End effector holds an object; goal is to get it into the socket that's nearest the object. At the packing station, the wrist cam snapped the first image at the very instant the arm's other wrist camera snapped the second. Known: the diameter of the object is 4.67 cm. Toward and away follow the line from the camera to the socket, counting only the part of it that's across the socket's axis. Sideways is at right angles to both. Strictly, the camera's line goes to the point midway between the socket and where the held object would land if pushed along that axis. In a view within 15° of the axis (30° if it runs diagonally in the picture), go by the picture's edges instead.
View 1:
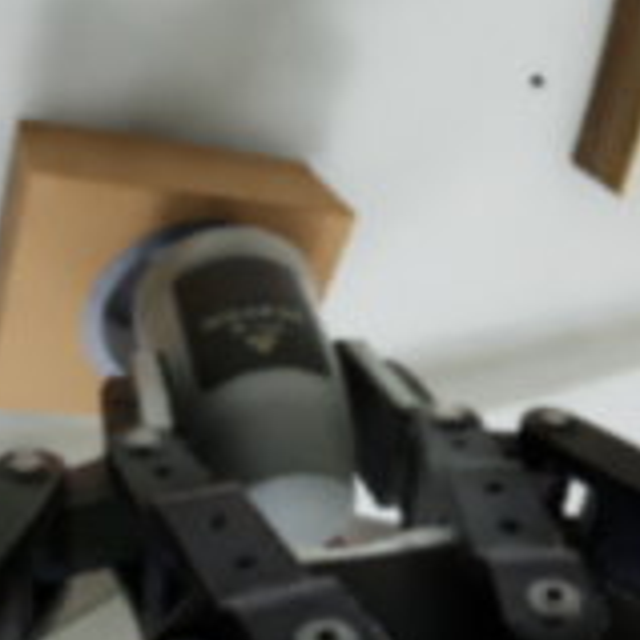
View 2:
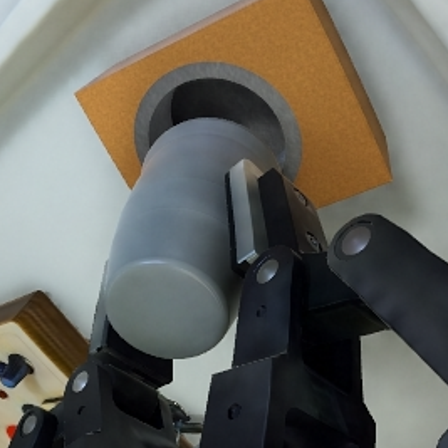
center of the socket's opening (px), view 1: (188, 317)
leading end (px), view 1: (223, 305)
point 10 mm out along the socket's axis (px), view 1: (199, 339)
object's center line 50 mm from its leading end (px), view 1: (263, 446)
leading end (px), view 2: (211, 184)
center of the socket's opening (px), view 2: (215, 145)
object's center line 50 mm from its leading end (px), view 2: (182, 264)
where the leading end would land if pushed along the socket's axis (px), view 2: (217, 173)
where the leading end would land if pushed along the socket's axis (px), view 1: (214, 288)
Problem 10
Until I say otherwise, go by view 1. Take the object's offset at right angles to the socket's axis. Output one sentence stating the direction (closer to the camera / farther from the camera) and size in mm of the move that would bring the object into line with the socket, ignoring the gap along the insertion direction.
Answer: Move it 5 mm farther from the camera.
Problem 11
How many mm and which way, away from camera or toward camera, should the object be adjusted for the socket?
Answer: 5 mm away from the camera.
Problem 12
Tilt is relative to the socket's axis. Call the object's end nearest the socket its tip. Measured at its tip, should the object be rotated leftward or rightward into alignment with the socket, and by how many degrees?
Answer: Leftward, 7°
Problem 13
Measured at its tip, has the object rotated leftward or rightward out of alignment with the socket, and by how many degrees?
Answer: Rightward, 7°
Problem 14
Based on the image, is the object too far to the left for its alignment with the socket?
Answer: No
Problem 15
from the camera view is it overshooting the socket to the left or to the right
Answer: to the right
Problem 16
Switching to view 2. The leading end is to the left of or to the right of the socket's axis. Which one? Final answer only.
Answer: right
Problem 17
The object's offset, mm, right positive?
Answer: 5 mm
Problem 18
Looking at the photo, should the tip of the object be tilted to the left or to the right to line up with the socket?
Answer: To the right.
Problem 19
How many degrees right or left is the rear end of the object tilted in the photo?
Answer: 2° right.
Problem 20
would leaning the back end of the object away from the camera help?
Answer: yes
